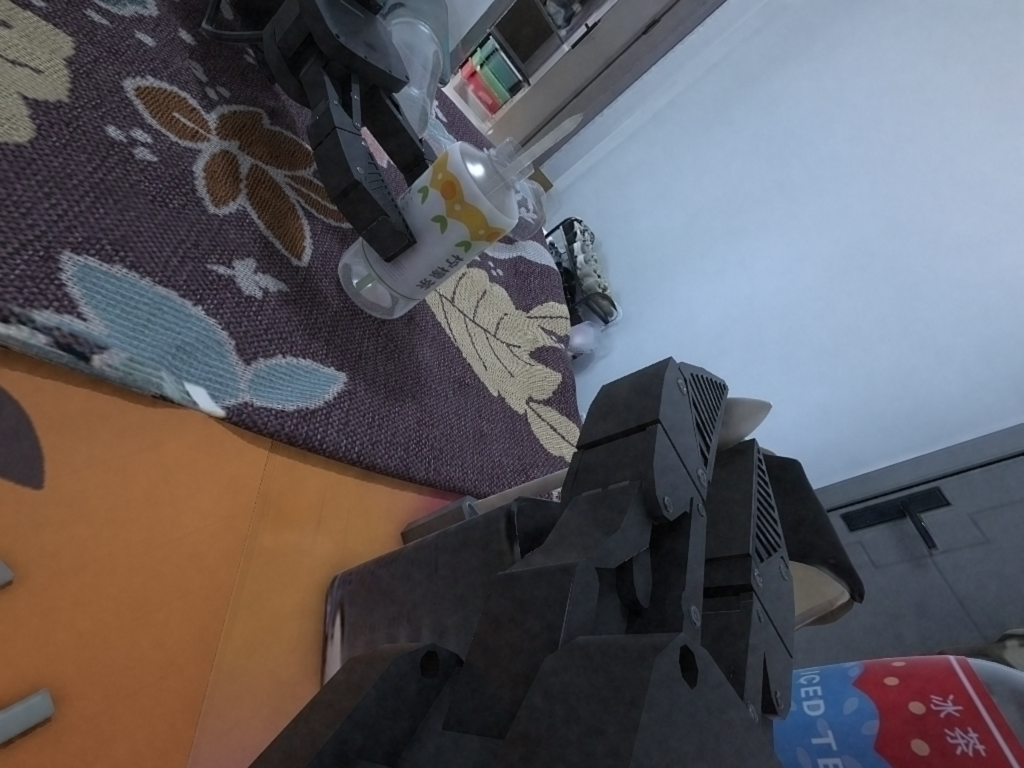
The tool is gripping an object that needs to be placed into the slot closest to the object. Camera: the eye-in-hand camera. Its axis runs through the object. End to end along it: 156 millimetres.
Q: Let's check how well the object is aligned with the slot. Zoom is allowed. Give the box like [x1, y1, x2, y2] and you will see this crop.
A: [420, 450, 520, 550]
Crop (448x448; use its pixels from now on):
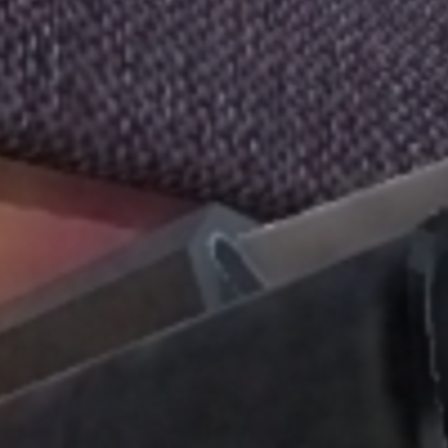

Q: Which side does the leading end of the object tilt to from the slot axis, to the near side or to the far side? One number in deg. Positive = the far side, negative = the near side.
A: +4.2

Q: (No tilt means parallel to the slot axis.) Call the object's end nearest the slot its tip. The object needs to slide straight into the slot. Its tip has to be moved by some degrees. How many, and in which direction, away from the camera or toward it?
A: 4.2 degrees, toward the camera.

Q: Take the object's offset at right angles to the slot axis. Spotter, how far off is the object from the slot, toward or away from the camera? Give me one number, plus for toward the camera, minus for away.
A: +1.8 mm

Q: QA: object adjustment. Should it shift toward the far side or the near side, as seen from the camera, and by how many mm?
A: Far side, 1.8 mm

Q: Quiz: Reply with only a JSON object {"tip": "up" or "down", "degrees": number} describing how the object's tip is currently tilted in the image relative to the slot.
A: {"tip": "up", "degrees": 3.2}

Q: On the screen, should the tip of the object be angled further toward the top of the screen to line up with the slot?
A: No
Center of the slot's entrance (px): (239, 271)
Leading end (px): (255, 264)
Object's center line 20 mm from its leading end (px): (370, 223)
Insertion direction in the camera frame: [-0.75, 0.45, 0.48]
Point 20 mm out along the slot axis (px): (355, 220)
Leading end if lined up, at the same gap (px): (264, 260)
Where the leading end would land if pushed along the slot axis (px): (230, 275)
